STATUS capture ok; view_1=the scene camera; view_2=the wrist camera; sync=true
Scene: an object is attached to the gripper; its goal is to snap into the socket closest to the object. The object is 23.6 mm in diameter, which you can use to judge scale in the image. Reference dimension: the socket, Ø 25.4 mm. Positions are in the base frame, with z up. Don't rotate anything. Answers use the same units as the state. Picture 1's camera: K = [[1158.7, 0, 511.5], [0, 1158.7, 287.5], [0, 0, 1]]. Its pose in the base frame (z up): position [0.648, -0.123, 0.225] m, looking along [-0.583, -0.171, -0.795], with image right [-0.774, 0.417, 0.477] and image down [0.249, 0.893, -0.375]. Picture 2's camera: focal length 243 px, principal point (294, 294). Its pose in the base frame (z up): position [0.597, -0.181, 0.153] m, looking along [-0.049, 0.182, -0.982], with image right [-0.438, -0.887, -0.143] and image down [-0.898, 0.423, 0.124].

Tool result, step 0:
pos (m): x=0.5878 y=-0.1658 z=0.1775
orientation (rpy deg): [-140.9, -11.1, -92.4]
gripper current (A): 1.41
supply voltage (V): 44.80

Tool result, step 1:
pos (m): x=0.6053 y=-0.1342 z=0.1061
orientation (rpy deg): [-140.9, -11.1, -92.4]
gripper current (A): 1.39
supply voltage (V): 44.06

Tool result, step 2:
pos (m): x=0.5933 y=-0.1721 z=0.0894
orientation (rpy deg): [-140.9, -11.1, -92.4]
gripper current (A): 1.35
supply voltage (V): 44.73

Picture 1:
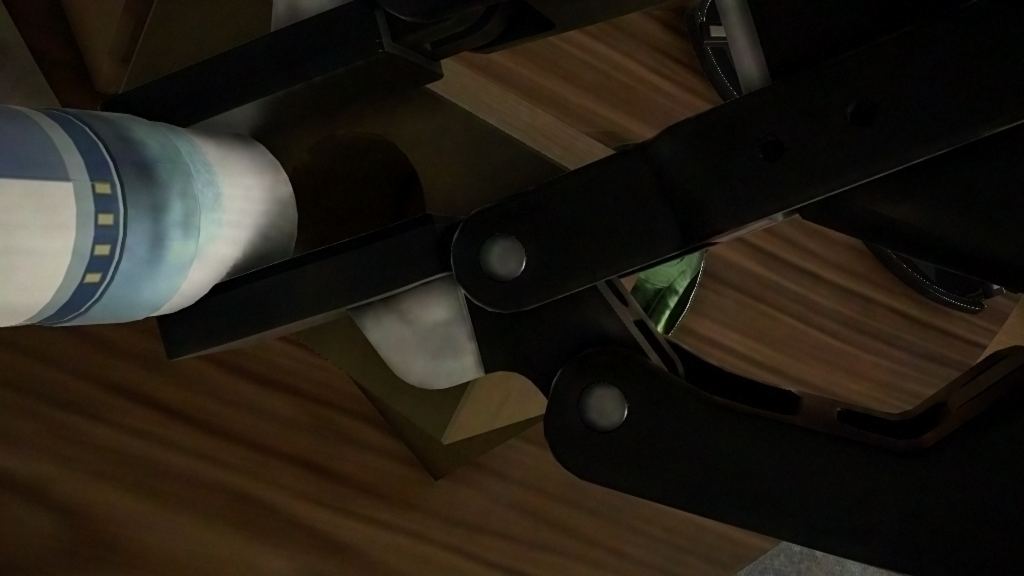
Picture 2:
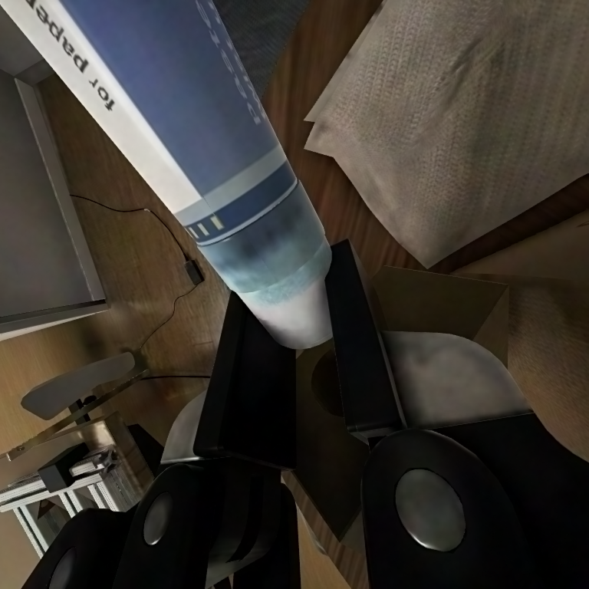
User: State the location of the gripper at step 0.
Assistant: x=0.5878 y=-0.1658 z=0.1775
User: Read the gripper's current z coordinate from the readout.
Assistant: 0.0894 m
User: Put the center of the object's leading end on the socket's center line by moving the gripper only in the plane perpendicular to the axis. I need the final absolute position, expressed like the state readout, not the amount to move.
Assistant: x=0.5922 y=-0.1725 z=0.0913
